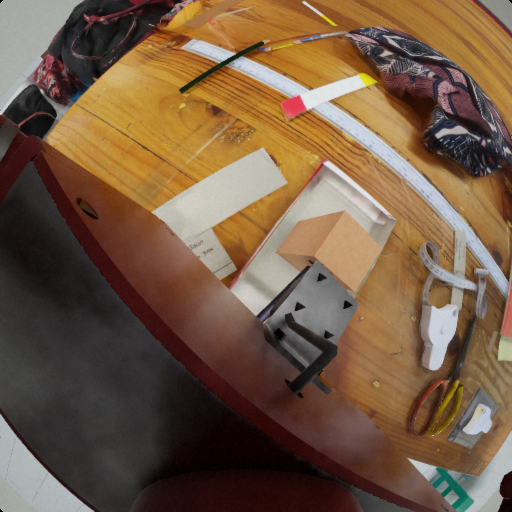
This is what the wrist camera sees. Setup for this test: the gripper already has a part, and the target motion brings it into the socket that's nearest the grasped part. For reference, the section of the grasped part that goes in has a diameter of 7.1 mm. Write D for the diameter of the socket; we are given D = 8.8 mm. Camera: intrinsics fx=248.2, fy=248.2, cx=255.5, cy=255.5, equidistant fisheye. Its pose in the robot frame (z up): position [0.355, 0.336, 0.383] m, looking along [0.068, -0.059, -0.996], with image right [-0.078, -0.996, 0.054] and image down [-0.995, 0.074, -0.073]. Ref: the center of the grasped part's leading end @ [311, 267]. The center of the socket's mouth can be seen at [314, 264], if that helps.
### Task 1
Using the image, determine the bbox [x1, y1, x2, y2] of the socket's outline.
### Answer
[309, 260, 319, 268]

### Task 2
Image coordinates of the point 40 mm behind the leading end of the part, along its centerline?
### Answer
[272, 307]

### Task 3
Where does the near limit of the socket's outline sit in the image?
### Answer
[314, 263]

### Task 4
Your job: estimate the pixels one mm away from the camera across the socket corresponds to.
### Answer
0.3

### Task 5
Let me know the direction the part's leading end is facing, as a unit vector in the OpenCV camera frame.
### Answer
[0.71, -0.70, 0.05]

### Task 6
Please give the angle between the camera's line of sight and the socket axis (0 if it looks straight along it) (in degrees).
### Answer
78 deg

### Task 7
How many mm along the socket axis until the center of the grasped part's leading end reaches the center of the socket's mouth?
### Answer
3.0 mm

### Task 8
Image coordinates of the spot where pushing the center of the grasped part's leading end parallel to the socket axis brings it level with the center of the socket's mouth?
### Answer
[313, 264]

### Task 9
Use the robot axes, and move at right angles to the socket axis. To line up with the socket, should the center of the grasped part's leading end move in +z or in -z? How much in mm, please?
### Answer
Unclear from this view: probably between 2.0 mm -z and 9.0 mm +z. A closer look or another angle would help.

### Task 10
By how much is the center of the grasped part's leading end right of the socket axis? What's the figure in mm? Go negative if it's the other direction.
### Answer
-0.3

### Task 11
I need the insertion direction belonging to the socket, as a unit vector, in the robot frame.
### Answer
[0.75, -0.66, 0.00]

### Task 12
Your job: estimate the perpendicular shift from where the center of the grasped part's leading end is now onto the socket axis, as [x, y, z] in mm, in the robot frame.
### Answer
[0.1, 0.1, 1.9]

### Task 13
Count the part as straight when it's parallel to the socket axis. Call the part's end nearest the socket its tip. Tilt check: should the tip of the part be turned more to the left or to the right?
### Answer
left

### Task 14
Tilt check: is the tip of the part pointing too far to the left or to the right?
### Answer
right

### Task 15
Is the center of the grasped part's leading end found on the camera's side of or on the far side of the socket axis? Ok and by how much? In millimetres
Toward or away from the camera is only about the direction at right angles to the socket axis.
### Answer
Hard to tell from this view: somewhere between 1.0 mm to the camera's side and 15.0 mm to the far side. A closer look or another angle would help.

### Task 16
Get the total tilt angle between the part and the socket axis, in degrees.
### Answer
8 deg
